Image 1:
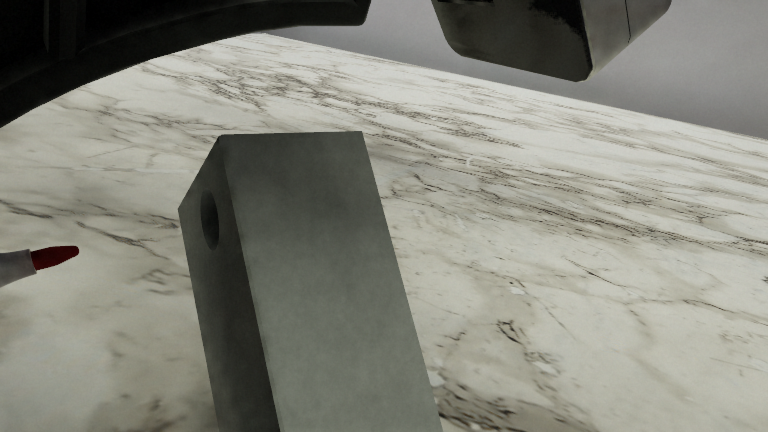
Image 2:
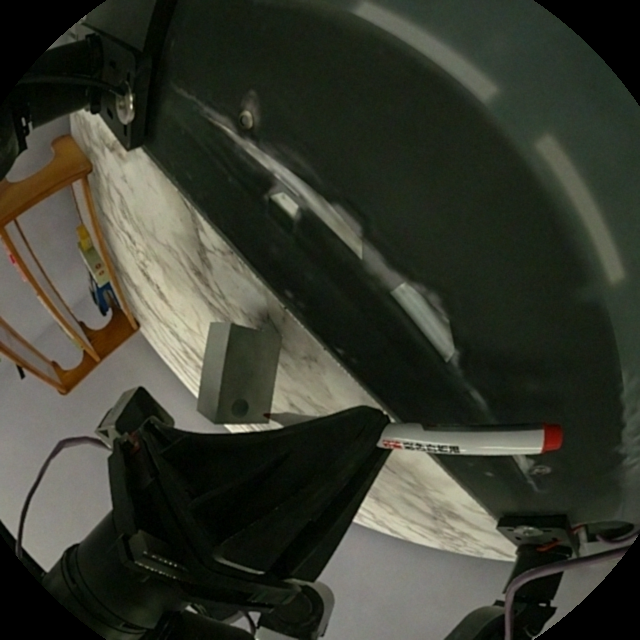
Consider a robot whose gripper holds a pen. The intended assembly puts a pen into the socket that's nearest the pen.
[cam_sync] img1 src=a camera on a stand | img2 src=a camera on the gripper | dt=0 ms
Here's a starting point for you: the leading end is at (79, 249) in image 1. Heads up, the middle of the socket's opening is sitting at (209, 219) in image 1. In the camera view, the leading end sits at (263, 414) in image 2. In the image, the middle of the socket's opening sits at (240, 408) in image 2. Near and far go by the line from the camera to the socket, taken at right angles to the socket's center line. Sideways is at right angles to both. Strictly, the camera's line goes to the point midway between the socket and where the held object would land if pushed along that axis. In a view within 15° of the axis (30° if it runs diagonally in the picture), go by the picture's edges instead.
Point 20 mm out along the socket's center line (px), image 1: (95, 231)
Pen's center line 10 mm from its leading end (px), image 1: (12, 266)
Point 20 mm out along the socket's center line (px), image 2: (258, 417)
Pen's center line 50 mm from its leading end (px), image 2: (345, 429)
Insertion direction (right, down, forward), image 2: [-0.73, 0.00, 0.68]
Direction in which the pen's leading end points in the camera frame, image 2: [-0.83, 0.08, 0.56]
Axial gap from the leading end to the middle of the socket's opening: 22.9 mm
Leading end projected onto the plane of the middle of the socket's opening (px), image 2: (242, 404)
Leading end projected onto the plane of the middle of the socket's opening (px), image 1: (210, 233)

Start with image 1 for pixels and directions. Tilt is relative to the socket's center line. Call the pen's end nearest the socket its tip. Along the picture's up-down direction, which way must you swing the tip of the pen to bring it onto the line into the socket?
Downward

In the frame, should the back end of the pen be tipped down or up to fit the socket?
up

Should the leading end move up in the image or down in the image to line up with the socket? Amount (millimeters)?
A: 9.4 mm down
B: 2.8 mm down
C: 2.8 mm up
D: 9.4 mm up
C

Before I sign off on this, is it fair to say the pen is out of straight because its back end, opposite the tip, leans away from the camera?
Yes

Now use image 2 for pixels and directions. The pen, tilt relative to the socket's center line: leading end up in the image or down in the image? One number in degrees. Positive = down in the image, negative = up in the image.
+9

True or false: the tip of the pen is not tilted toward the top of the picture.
True
